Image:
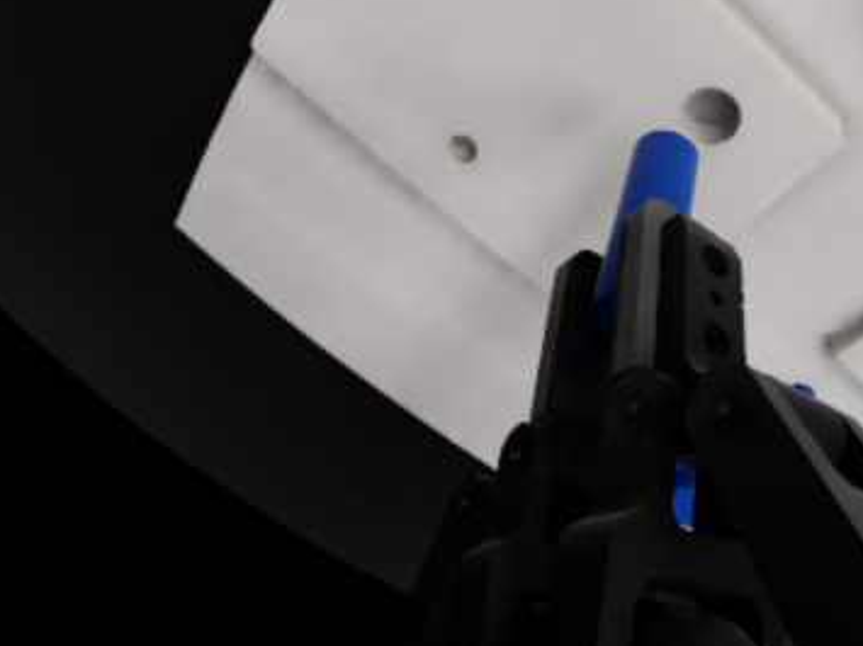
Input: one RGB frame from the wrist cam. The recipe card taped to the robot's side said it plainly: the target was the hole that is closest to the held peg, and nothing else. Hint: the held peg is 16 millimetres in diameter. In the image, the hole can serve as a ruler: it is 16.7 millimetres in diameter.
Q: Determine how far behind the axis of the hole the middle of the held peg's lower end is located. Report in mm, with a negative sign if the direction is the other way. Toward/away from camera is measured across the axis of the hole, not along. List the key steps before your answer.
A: Leading end at [666, 155], hole at [709, 117]
Gap along the axis ≈ 24.8 mm
Pushed straight in, it lands at [673, 115]
Its miss has a component of 3.5 px away from the viewer
Scale that way ≈ 3.39 px/mm
Offset = 3.5 / 3.39 = 1.0 mm
So: +1.0
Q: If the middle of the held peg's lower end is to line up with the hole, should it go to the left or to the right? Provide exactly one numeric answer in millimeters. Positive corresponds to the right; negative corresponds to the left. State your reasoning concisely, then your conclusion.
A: Leading end at [666, 155], hole at [709, 117]
Gap along the axis ≈ 24.8 mm
Pushed straight in, it lands at [673, 115]
Its miss has a component of 35.7 px to the left
Scale that way ≈ 3.69 px/mm
Offset = 35.7 / 3.69 = 9.7 mm
So: +9.7
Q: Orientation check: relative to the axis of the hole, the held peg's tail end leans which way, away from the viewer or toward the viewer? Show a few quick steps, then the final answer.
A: If it were straight, the held peg would be seen about 26° from end-on
It's seen about 40° from end-on
Its tail end leans 40 - 26 = 14° away from the viewer, so its leading end points toward the viewer
So: away
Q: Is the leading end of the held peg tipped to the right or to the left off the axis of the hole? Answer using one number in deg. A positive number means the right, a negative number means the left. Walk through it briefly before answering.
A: Leading end at [666, 155]
10 mm back along its center line: [660, 183]
If it were straight, that would be at [662, 174]
The difference has a component of 1.2 px to the left
At about 4.39 px/mm, that's 1.2 / 4.39 = 0.3 mm
Its tail end leans asin(0.3 / 10) = 2° that way, so its leading end points to the right
So: +2
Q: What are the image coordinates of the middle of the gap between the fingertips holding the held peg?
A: [639, 279]
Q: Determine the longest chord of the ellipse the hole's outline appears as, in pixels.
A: 62
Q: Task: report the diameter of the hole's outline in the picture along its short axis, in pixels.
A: 57
